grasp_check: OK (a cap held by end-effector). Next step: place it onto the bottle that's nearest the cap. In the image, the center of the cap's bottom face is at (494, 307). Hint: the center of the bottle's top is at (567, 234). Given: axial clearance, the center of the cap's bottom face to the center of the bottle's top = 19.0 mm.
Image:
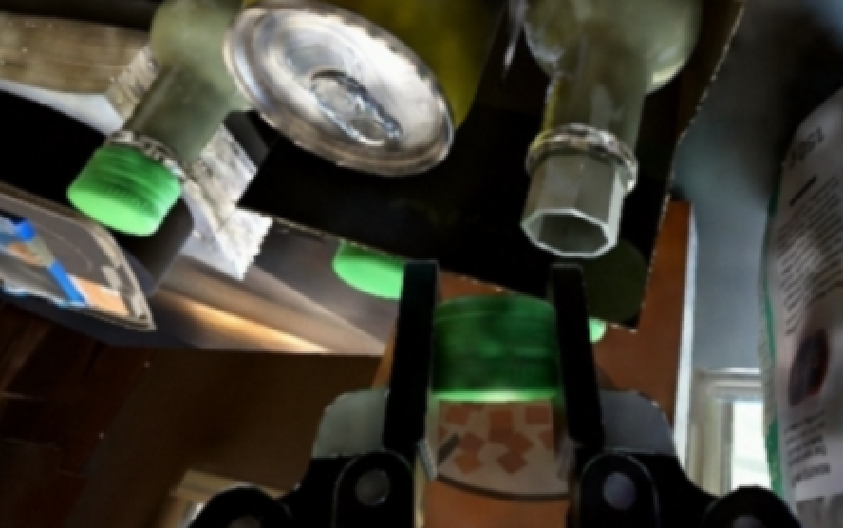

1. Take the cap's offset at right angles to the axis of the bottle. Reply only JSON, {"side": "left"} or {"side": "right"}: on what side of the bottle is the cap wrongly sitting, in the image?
{"side": "left"}
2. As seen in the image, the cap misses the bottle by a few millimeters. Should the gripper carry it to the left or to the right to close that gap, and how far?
To the right, 11.5 mm
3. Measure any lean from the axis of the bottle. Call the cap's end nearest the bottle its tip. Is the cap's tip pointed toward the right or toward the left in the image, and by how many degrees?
Toward the left, 14°
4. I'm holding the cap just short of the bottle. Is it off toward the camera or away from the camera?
It's off away from the camera.
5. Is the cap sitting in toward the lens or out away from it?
out
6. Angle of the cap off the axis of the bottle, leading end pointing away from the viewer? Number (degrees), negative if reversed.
-10
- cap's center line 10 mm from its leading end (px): (494, 358)
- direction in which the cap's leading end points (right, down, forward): [-0.01, -0.92, 0.39]
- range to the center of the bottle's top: 12.8 cm
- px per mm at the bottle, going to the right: 4.7
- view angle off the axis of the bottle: 61°
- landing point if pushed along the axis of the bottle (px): (514, 227)
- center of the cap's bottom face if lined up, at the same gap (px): (551, 317)
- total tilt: 17°
